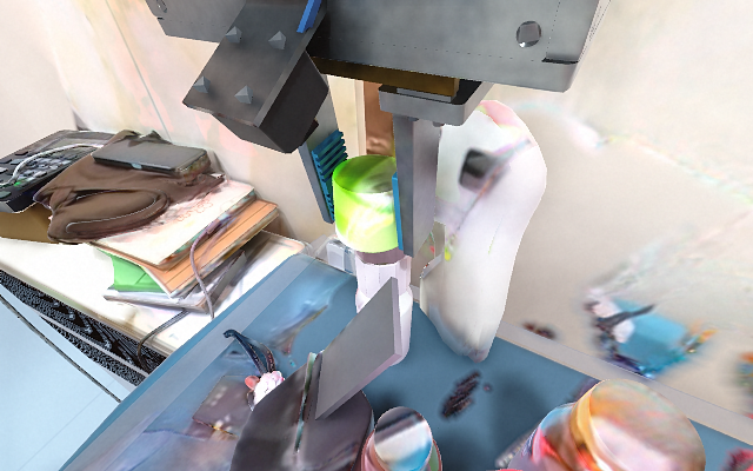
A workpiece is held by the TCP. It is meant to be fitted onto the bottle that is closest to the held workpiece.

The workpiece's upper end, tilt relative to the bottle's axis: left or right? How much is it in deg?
0°
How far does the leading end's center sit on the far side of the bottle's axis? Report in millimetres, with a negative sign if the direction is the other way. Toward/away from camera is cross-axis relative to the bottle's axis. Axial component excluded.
-6.3
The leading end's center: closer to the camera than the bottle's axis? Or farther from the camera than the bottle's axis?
Closer
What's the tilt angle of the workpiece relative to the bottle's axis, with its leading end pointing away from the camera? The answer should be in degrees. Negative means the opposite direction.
0
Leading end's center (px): [373, 227]
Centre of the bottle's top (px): [382, 245]
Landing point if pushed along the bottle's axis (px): [374, 253]
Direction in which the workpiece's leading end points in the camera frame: [0.03, 0.75, 0.66]
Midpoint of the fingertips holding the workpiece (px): [376, 223]
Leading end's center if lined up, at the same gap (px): [381, 219]
